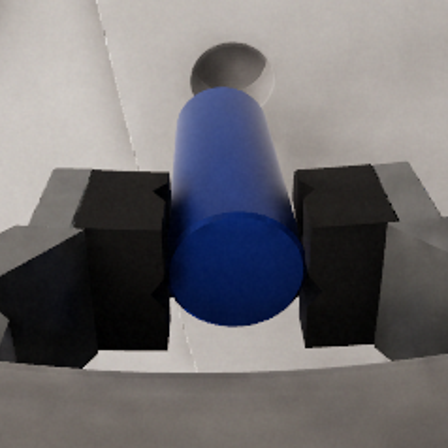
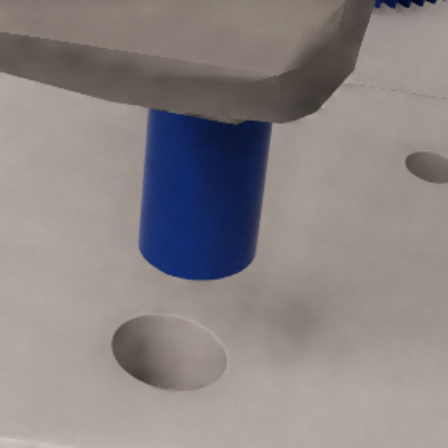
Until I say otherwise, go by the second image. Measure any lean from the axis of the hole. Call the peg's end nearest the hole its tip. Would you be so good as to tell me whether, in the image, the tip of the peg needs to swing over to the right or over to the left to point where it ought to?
It needs to swing 7° over to the left.

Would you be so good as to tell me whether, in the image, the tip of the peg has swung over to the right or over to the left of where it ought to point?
It has swung 7° over to the right.

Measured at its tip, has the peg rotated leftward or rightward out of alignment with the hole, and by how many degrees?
Rightward, 7°

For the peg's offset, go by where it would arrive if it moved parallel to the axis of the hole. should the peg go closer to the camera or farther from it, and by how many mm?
farther from the camera, 2.9 mm
